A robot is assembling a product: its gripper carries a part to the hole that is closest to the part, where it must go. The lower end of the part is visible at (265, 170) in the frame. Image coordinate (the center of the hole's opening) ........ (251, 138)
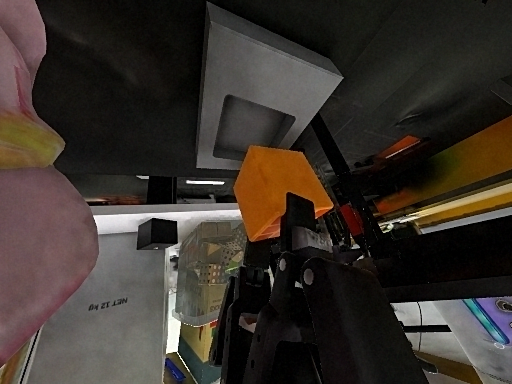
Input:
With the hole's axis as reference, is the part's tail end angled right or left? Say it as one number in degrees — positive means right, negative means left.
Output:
6
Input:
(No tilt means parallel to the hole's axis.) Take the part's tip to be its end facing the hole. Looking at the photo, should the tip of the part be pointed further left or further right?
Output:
It should be pointed further right.
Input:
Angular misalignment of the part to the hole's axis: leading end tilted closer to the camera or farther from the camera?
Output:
farther
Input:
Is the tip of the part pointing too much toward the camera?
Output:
No
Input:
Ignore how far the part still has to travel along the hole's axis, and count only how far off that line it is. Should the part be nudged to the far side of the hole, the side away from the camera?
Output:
No
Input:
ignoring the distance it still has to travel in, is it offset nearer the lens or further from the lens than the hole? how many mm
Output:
further from the lens, 29 mm
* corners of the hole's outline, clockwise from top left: (225, 94), (300, 112), (266, 163), (211, 159)
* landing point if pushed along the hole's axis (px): (262, 157)
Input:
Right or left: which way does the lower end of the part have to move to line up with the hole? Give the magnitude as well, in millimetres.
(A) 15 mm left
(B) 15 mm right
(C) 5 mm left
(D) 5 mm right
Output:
C
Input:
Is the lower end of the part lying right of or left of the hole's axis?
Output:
right
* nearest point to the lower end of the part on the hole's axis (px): (255, 152)
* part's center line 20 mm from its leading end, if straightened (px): (270, 188)
